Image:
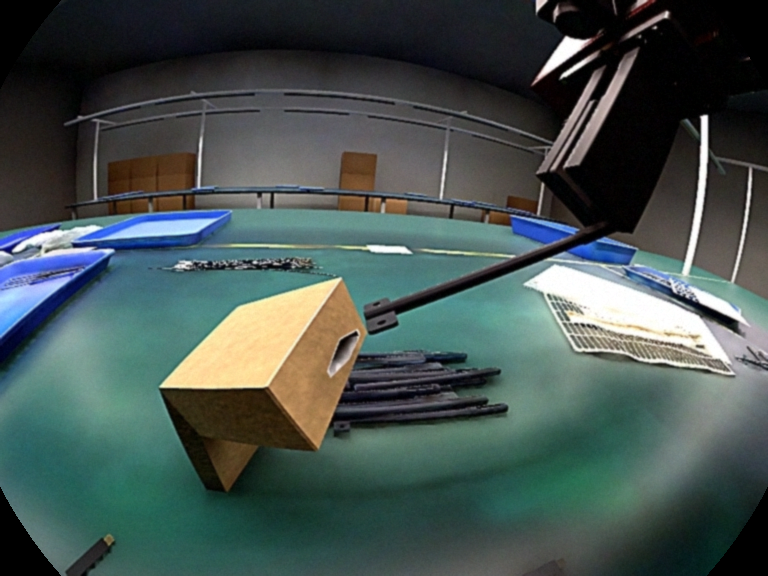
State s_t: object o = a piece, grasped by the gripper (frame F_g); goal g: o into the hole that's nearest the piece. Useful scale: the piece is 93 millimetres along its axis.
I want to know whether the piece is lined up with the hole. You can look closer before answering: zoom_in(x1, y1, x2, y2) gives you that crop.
zoom_in(240, 166, 650, 576)
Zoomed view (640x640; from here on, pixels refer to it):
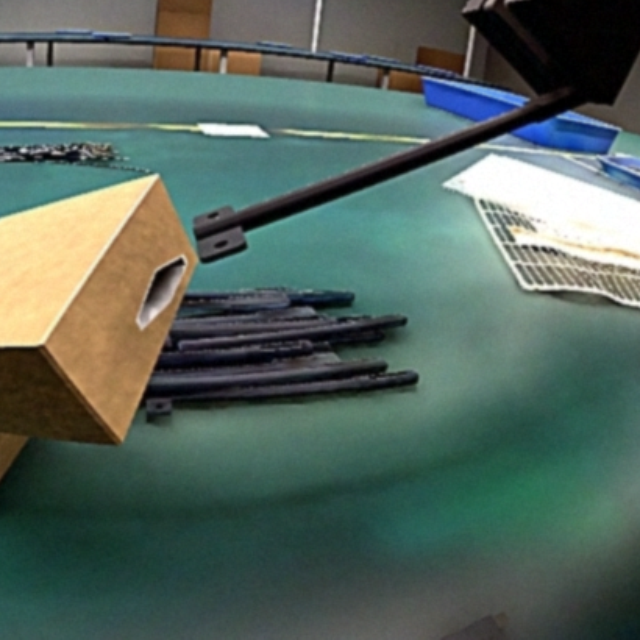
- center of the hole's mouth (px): (163, 286)
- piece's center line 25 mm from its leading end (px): (339, 186)
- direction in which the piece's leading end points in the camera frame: [-0.94, 0.33, -0.02]
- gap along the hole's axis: 9.2 mm
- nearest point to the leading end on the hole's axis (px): (211, 278)
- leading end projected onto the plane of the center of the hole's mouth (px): (146, 247)
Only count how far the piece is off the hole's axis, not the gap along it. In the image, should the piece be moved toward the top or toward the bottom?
Bottom
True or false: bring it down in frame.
True
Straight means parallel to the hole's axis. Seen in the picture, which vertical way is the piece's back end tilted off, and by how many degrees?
Up, 9°
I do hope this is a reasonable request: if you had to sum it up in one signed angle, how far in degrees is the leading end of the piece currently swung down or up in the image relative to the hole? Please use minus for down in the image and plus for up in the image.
-9°
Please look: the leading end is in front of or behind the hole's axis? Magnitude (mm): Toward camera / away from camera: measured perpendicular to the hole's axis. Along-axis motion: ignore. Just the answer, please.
in front, 3.2 mm
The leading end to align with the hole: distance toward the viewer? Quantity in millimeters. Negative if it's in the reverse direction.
-3.2
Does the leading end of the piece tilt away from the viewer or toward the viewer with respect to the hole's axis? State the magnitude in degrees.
toward, 19°
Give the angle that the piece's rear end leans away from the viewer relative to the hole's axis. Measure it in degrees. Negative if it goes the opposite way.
19
